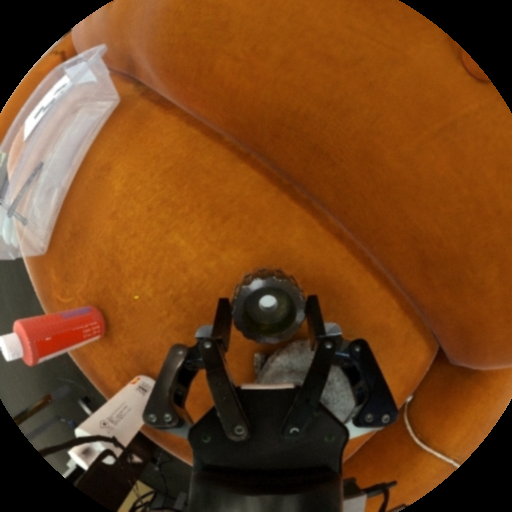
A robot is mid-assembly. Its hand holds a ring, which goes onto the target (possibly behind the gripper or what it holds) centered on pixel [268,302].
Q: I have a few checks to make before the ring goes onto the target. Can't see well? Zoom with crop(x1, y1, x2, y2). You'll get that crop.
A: crop(210, 260, 320, 370)
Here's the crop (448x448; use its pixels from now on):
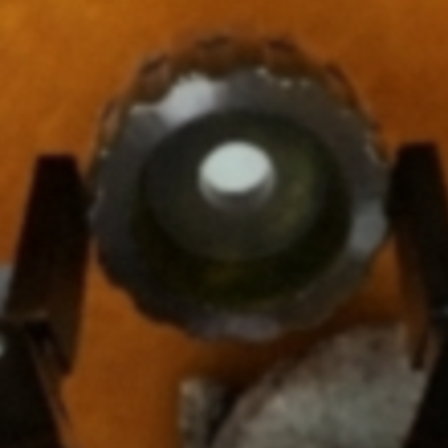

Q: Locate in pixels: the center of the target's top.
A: (238, 174)

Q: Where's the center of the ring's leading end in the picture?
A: (234, 158)

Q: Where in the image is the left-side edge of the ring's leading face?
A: (94, 157)

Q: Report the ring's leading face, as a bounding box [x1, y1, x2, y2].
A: [93, 19, 372, 280]

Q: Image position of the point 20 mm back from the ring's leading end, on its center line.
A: (238, 192)

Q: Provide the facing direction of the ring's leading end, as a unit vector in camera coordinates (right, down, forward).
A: [0.02, -0.14, 0.99]

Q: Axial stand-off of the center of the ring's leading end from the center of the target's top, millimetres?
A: Hard to tell from nearly end-on: about 0 to 17 mm. A side view would help.

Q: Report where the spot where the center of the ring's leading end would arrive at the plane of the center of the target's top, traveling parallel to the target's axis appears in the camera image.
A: (234, 152)

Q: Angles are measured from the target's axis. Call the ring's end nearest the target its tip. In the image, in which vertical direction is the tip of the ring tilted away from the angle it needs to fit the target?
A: Up

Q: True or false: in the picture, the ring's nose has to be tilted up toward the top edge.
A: False

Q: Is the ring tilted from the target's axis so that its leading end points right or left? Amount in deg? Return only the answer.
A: 1° left

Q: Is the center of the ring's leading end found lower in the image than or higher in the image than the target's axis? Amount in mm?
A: 4.9 mm higher

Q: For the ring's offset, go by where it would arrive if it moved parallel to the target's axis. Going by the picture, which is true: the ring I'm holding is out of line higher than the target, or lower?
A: higher

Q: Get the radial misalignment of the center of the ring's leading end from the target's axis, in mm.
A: 5.0
